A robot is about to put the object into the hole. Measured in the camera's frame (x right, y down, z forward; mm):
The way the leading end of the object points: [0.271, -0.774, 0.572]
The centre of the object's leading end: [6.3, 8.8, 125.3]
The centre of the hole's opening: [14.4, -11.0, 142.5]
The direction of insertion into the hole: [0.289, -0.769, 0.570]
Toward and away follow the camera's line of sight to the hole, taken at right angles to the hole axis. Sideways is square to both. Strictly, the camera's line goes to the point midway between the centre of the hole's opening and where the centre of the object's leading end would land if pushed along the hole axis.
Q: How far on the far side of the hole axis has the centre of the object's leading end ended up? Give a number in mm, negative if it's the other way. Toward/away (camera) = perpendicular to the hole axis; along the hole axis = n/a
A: -2
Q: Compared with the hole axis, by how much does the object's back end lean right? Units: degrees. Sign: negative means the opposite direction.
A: 1
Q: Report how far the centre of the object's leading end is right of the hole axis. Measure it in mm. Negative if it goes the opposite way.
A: 0
